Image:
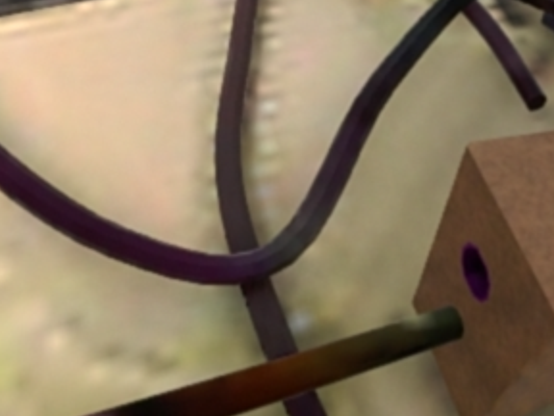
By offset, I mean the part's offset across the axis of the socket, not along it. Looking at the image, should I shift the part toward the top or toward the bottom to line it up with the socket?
Shift it toward the top of the image.

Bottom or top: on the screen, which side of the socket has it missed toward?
bottom

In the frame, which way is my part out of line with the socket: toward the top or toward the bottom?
bottom

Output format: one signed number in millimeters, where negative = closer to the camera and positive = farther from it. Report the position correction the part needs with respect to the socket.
1.2

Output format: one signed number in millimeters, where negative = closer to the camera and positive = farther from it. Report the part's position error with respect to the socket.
-1.2
